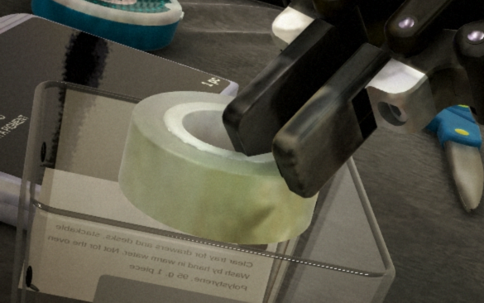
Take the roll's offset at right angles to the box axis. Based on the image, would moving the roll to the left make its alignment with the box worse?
No
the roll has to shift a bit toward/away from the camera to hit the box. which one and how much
away, 25.0 mm
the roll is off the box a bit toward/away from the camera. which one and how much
toward, 25.0 mm
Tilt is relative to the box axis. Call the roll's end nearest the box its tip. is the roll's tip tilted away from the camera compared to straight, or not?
yes
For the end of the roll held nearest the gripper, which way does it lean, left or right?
left
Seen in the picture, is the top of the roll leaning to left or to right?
left
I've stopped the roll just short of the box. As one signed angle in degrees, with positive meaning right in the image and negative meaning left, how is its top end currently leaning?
-2°
